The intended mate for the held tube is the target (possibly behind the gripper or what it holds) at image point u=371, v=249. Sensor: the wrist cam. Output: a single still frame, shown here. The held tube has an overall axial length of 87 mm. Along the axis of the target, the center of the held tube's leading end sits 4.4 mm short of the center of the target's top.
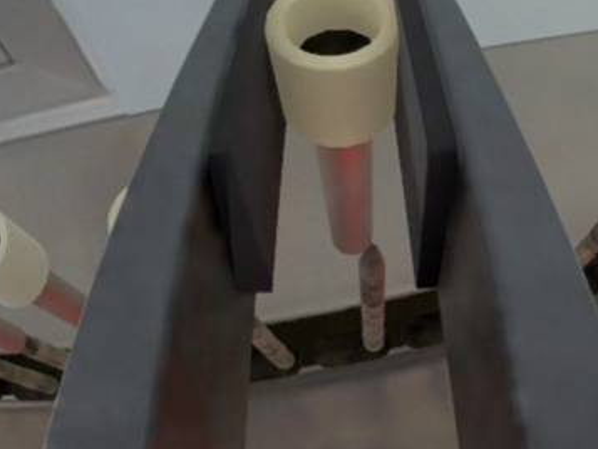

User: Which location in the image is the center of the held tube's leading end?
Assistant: [352, 236]
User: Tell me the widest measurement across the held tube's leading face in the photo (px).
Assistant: 41
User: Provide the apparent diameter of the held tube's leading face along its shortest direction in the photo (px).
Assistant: 37
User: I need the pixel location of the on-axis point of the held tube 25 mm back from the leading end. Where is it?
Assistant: [348, 198]
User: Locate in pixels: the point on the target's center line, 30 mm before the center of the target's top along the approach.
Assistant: [370, 205]
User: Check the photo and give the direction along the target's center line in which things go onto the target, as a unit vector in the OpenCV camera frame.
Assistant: [0.03, 0.57, 0.82]
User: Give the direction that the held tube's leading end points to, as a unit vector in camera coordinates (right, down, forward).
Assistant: [0.02, 0.56, 0.83]
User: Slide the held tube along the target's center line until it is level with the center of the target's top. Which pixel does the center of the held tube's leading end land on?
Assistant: [352, 241]
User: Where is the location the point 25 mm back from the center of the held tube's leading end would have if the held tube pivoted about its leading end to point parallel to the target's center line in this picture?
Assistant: [348, 197]
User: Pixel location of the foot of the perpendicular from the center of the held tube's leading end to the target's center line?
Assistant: [371, 243]
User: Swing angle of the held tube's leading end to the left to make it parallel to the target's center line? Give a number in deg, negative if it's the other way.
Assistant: -0.4
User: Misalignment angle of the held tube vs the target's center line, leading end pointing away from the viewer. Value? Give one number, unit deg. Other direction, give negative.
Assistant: 0.7
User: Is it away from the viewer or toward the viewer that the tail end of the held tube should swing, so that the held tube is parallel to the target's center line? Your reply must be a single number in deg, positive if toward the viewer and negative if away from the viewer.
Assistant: -0.7
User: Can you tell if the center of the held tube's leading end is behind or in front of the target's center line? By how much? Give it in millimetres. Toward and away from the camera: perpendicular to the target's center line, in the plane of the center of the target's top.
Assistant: 3 mm behind
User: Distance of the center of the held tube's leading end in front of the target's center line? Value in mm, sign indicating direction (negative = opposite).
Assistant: -3
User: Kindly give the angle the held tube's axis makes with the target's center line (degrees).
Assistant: 0.8
